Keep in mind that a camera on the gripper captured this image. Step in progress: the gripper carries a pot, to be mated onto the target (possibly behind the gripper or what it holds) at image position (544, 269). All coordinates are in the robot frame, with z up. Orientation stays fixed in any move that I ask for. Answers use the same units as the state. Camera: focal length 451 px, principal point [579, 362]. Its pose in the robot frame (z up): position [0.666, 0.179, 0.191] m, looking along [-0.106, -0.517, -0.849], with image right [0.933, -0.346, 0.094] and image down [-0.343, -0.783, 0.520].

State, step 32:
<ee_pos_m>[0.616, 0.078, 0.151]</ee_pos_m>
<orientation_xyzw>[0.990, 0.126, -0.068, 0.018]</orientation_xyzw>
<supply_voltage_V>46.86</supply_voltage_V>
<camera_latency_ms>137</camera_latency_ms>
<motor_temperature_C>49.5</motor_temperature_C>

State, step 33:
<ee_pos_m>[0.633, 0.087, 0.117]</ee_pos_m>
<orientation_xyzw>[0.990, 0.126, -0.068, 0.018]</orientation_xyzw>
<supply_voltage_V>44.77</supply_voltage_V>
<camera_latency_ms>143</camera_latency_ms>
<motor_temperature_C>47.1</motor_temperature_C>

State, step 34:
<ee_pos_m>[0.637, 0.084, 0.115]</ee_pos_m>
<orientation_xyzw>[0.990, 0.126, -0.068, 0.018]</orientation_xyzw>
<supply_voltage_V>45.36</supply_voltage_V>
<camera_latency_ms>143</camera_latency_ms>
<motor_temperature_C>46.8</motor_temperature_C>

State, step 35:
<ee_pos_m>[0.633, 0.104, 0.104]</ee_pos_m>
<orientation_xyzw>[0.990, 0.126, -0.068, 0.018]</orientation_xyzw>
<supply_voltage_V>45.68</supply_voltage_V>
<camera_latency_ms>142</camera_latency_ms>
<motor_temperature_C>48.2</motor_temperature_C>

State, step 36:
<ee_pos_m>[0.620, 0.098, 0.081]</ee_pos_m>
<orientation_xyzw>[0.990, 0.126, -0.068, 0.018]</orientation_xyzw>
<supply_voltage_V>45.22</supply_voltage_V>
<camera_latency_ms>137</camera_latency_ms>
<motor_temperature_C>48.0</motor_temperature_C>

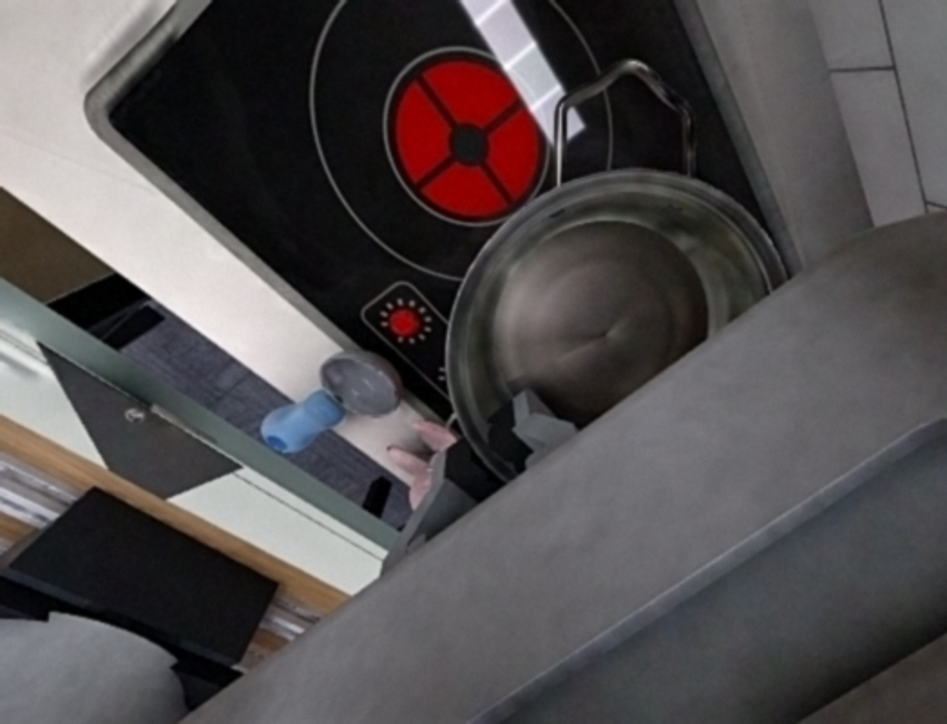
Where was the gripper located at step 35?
[0.633, 0.104, 0.104]

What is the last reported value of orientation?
[0.990, 0.126, -0.068, 0.018]

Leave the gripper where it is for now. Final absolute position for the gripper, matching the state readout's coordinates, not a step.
[0.620, 0.098, 0.081]

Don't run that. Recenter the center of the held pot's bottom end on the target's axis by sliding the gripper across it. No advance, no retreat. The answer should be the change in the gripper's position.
[-0.016, 0.011, 0.000]
